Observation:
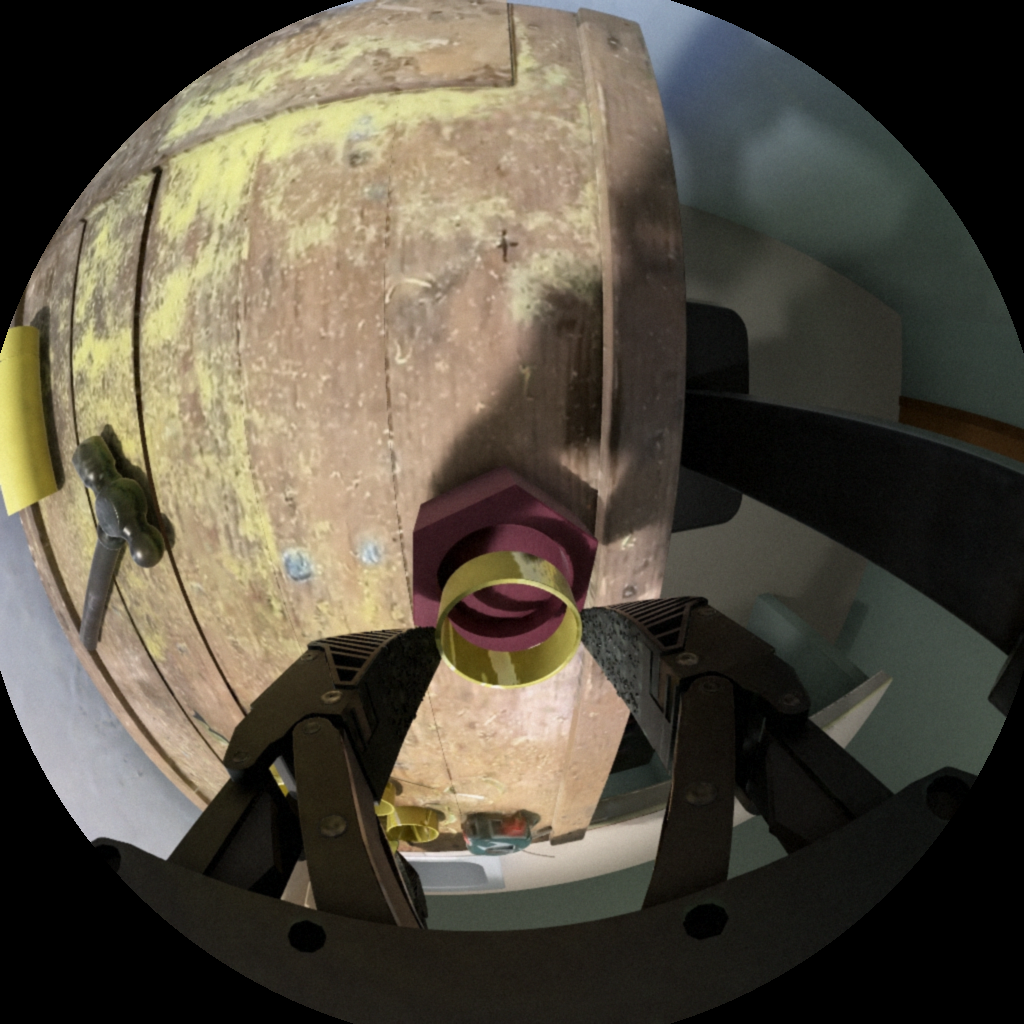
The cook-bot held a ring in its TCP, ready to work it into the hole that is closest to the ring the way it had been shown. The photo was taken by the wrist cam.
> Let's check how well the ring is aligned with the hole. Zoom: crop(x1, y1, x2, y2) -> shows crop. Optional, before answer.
crop(380, 450, 620, 690)
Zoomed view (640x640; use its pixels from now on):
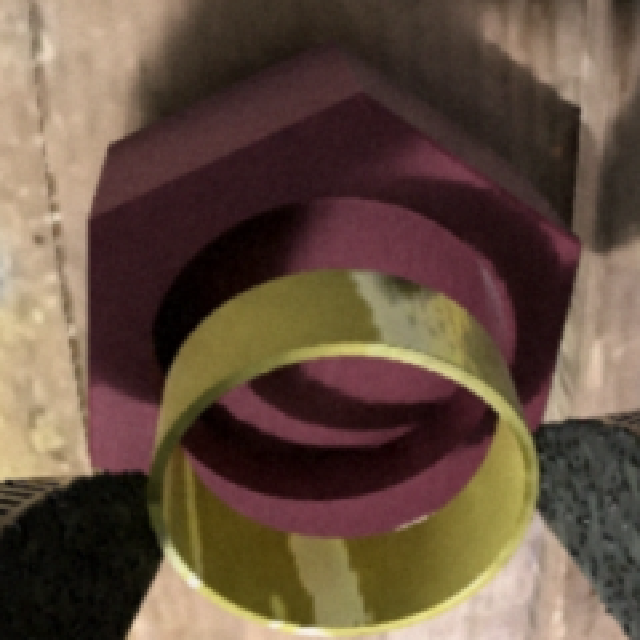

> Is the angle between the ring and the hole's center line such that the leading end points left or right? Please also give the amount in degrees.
5° right

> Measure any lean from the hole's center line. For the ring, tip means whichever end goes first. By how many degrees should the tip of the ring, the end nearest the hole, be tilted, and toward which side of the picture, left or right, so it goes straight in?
5° to the left
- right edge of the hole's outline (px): (505, 320)
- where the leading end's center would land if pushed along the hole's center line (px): (328, 375)
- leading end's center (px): (338, 418)
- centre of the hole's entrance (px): (330, 363)
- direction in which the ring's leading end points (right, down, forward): [-0.06, -0.37, 0.93]
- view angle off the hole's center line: 32°
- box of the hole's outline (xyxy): [148, 198, 506, 500]

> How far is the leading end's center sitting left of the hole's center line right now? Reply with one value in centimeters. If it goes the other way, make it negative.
0.1

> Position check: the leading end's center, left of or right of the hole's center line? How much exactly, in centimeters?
0.1 cm left

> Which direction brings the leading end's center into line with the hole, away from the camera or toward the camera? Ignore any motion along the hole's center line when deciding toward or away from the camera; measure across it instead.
toward

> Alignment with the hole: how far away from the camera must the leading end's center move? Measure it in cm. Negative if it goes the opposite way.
-0.2
